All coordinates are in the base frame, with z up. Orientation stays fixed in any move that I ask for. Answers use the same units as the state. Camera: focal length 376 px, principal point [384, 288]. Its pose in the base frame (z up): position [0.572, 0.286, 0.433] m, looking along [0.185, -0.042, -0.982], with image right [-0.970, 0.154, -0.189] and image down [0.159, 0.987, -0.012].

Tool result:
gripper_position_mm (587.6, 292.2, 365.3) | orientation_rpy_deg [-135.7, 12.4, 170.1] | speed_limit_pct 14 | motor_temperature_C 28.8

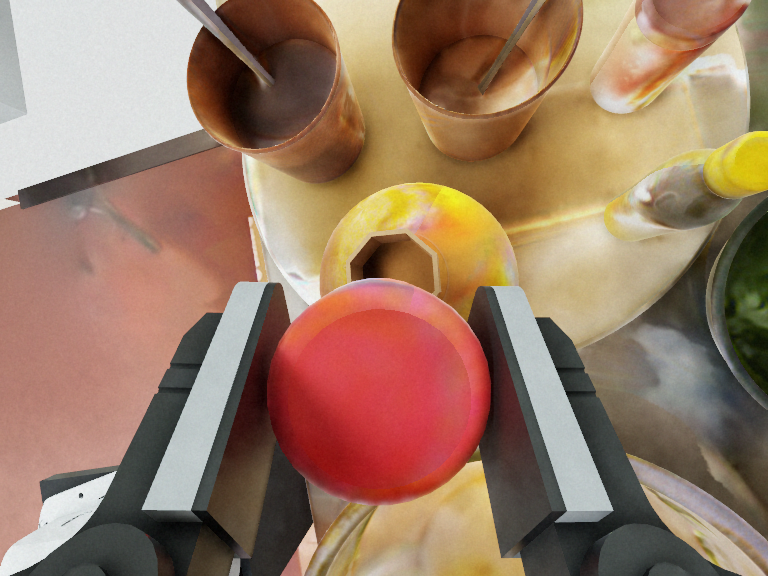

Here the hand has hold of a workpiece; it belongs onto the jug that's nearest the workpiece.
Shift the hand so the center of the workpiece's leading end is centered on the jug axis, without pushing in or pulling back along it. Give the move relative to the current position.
(0.1, -19.8, 0.0)

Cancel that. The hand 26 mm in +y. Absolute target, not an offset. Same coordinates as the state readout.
(587.6, 318.2, 365.3)
